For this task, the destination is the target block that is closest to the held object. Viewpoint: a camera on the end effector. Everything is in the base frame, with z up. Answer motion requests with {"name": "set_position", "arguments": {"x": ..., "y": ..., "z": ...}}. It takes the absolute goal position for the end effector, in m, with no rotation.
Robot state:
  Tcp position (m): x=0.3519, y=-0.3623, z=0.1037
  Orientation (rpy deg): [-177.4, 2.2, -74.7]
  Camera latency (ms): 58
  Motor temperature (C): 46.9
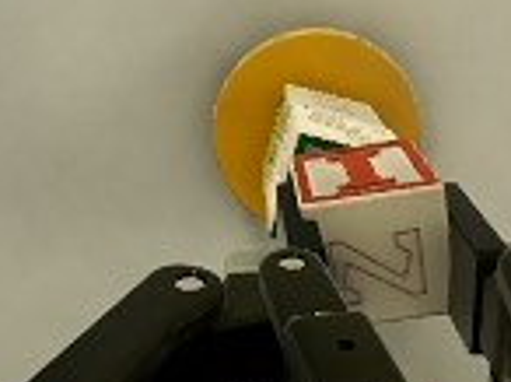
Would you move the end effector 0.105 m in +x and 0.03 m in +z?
{"name": "set_position", "arguments": {"x": 0.4569, "y": -0.3623, "z": 0.1337}}
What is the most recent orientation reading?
[-177.4, 2.2, -74.7]
